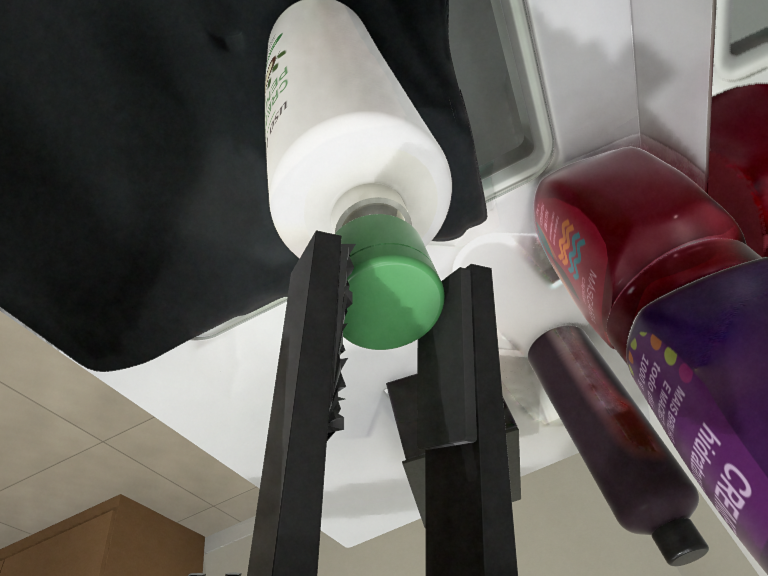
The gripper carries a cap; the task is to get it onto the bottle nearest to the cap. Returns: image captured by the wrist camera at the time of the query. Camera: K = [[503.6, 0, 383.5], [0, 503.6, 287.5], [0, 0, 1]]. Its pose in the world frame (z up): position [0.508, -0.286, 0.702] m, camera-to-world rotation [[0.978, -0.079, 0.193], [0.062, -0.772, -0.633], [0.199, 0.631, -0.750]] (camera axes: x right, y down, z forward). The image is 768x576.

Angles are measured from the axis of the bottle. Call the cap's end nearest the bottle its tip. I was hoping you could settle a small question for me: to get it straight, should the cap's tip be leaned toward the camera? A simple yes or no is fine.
Yes
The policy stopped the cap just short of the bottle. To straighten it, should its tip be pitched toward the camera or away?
Its tip should be pitched toward the camera.
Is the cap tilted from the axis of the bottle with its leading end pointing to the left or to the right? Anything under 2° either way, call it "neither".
neither
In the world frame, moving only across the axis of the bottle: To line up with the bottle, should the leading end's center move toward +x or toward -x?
+x
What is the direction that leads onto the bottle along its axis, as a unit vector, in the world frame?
[0.00, 0.00, -1.00]
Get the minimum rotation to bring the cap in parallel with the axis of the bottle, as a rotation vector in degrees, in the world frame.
[5, 2, 0]
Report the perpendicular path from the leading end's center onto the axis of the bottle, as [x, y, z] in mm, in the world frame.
[2.4, 0.9, 0.0]
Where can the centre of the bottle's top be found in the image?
(373, 231)
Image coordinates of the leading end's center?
(374, 259)
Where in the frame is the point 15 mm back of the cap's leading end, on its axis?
(382, 286)
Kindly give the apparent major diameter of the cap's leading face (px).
102
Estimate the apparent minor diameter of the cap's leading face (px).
86
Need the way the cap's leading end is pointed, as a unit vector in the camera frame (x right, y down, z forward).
[-0.17, -0.57, 0.80]
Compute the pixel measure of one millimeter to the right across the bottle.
3.0
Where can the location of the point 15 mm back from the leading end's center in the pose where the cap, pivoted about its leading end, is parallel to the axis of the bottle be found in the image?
(384, 290)
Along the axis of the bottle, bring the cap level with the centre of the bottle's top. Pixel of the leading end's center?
(366, 234)
